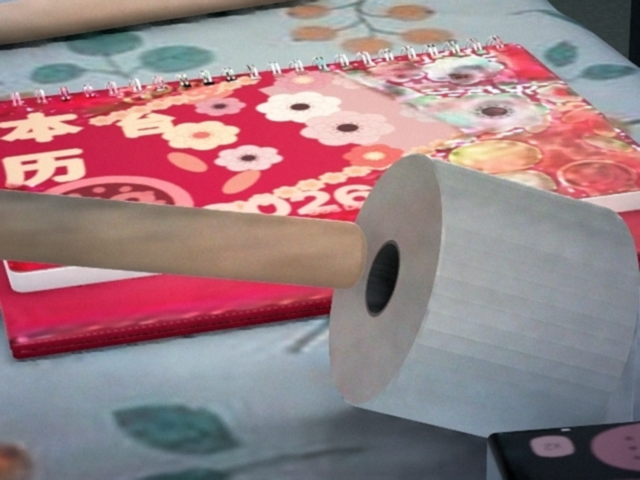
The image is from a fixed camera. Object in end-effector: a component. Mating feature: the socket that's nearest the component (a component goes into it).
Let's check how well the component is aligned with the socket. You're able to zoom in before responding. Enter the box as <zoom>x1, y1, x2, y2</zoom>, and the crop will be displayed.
<zoom>70, 0, 450, 380</zoom>
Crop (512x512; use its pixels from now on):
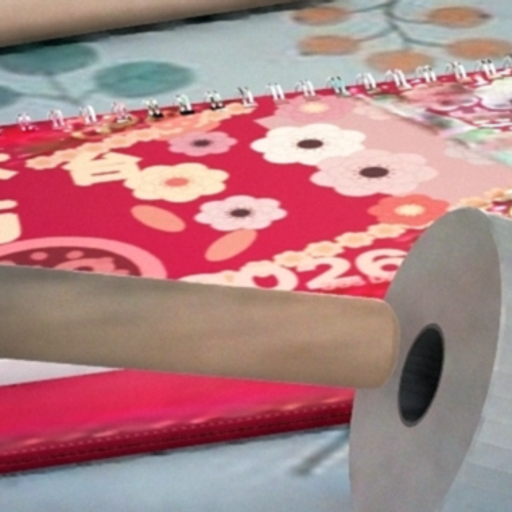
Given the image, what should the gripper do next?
Tilt the component's back end 10° up in the image and 8° closer to the camera, pivoting on its leading end. Shift the component 3.7 mm down in the image and 6.1 mm farther from the camera. Then push it straight in.
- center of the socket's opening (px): (421, 375)
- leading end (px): (397, 346)
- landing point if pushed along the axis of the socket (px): (439, 357)
